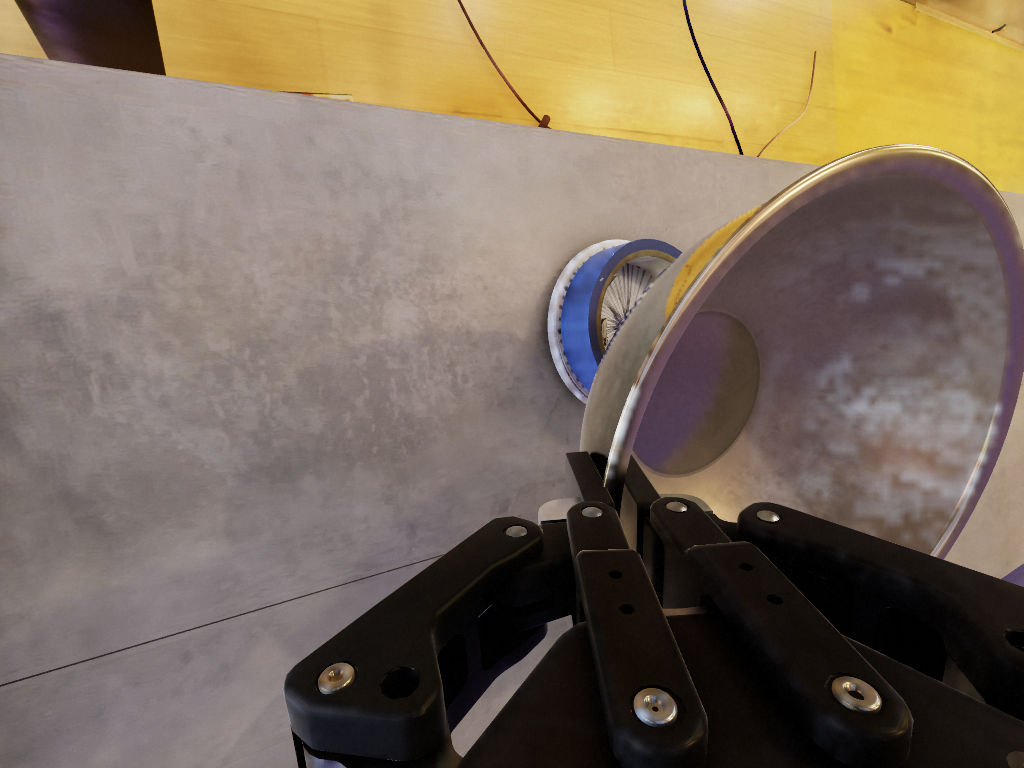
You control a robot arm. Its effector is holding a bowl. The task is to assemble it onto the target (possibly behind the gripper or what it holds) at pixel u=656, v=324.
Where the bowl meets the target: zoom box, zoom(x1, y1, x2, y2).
zoom(310, 110, 910, 710)
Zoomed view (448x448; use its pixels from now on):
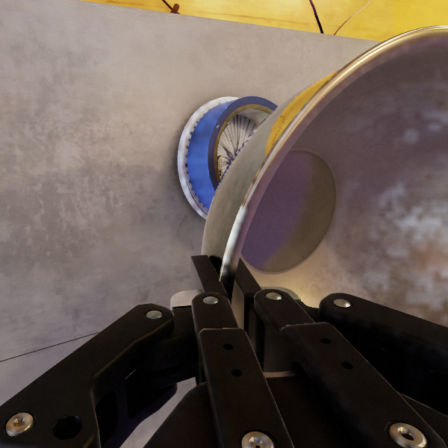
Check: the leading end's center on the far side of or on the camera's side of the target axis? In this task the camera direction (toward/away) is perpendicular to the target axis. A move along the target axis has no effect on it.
Camera's side
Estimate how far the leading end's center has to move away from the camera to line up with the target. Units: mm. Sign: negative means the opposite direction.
20
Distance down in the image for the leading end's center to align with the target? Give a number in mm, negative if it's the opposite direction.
-36
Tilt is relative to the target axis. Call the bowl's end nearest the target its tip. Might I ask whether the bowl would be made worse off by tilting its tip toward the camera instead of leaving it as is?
No
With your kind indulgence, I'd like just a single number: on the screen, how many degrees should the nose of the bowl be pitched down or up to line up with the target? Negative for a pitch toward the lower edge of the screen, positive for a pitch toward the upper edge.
-14.0°
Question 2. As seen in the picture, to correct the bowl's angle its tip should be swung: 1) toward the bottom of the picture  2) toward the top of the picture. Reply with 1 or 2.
1
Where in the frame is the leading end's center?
[287, 213]
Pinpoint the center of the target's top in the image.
[258, 159]
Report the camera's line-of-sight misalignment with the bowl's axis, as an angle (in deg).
46.4
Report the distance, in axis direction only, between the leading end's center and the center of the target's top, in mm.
45
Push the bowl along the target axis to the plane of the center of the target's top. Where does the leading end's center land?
[238, 209]
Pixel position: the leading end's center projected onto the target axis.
[309, 155]
